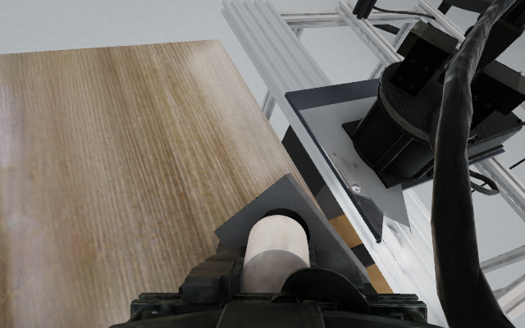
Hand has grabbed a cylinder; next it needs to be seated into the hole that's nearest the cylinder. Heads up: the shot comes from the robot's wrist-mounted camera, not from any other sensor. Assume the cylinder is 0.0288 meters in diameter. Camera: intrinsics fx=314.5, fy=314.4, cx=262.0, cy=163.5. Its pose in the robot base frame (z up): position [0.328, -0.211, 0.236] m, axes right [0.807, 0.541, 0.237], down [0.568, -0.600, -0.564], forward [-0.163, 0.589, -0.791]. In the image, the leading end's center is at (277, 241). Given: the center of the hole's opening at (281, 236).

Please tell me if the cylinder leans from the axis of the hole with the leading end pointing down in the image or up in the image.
Up
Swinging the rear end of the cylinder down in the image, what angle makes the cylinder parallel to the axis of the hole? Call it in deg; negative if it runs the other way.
-15.7
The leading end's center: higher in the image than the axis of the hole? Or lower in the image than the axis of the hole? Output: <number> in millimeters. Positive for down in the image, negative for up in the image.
-0.6
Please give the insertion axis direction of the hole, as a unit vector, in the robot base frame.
[0.00, 0.69, -0.72]
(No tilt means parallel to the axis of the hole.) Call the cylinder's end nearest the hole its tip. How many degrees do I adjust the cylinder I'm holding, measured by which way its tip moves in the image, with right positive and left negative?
8.2°
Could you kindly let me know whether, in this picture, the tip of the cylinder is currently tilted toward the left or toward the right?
The tip is tilted toward the left.
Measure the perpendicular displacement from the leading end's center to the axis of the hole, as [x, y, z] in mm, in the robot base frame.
[0.4, -0.3, -0.3]
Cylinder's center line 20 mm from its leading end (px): (277, 264)
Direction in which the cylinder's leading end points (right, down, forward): [0.06, -0.28, 0.96]
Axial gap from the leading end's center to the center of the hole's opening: 13.3 mm
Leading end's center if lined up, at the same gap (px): (277, 242)
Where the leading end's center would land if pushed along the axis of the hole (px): (281, 234)
